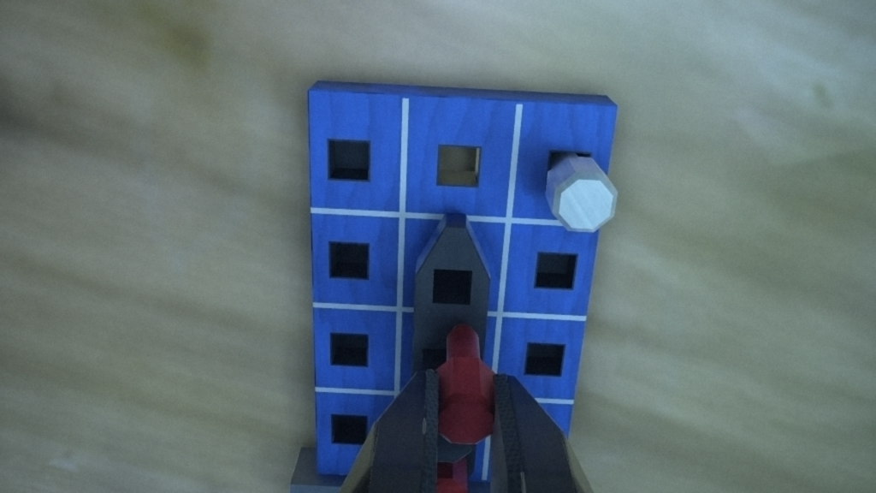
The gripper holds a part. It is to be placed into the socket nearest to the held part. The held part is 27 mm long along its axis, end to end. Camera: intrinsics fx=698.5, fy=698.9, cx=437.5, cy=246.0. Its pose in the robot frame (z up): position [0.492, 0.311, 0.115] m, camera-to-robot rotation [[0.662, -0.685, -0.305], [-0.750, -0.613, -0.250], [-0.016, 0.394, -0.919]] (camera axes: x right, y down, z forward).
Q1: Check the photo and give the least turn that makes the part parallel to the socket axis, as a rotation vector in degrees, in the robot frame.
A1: [-3, 3, 0]
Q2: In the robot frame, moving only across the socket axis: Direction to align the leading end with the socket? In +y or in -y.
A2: +y
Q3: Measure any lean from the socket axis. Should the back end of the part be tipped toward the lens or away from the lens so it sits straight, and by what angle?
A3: Toward the lens, 4°
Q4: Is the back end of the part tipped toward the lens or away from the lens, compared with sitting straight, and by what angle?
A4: Away from the lens, 4°
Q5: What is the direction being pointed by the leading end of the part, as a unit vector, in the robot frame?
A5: [0.05, 0.05, -1.00]
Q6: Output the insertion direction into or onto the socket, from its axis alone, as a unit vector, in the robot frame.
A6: [0.00, 0.00, -1.00]
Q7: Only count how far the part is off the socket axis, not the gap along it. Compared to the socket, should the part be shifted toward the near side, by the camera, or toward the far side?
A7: Toward the near side, 9.3 mm.
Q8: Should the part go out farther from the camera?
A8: No
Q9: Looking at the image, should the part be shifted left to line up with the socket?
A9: Yes
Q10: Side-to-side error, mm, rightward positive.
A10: 1.9 mm
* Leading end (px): [462, 331]
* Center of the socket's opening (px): [452, 287]
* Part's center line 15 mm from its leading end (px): [464, 378]
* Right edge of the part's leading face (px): [475, 331]
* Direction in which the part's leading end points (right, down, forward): [0.01, -0.46, 0.89]
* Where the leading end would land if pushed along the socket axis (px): [462, 327]
